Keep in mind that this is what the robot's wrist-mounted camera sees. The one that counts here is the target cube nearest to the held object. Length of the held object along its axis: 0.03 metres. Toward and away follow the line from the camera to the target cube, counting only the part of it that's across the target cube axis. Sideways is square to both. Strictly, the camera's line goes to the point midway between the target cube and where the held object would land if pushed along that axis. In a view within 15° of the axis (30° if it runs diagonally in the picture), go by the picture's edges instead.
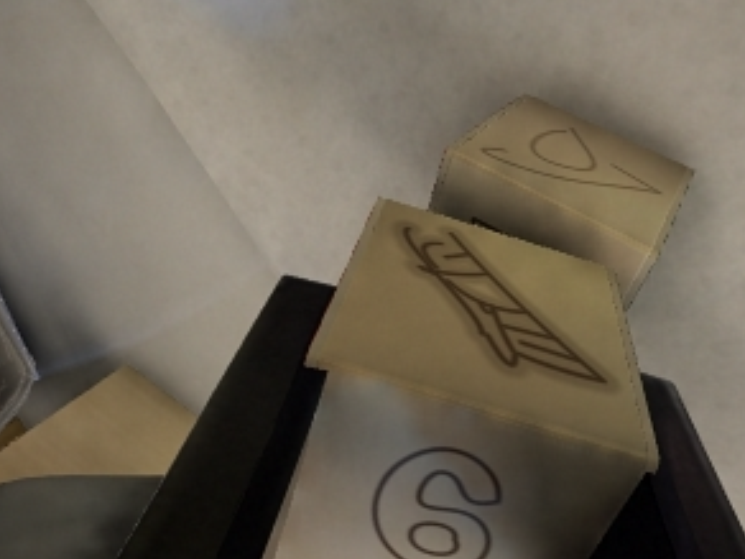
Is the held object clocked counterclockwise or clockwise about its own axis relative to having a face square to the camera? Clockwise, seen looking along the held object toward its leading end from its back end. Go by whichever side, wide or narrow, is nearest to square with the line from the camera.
Clockwise

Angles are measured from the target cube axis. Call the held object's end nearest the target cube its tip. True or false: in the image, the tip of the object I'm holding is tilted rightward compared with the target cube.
False

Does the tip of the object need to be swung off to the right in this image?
Yes.

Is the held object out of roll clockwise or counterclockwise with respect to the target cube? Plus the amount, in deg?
0°

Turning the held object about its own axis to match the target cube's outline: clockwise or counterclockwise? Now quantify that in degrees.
0°

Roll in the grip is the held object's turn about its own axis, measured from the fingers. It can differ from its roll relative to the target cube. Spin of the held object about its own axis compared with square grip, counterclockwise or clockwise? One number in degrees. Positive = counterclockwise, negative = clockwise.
1

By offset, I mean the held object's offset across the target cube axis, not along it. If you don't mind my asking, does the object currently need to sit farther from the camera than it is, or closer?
closer
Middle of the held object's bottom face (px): [461, 323]
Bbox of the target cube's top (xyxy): [396, 146, 660, 412]
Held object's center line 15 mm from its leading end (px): [450, 406]
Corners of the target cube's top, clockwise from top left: [445, 146], [660, 255], [568, 412], [396, 309]
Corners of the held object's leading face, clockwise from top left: [379, 193], [613, 266], [530, 432], [330, 372]
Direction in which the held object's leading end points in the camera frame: [0.11, -0.45, 0.89]
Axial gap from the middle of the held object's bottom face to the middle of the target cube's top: 8 mm
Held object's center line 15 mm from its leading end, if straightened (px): [402, 395]
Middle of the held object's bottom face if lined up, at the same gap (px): [486, 316]
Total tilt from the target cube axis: 21°
